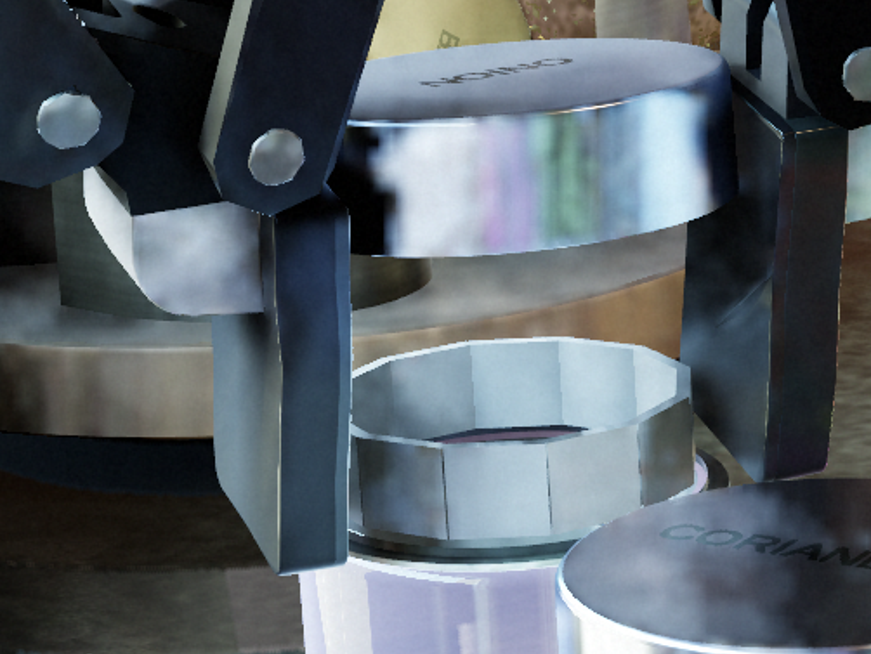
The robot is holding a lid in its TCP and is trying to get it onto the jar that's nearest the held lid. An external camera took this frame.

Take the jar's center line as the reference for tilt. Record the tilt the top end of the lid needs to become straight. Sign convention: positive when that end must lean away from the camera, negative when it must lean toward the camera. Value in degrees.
-2.6°
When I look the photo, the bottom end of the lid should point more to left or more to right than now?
left
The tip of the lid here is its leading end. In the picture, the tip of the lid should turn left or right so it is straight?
left
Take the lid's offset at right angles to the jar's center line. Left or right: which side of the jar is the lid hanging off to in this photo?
right
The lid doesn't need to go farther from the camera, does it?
Yes, it does.
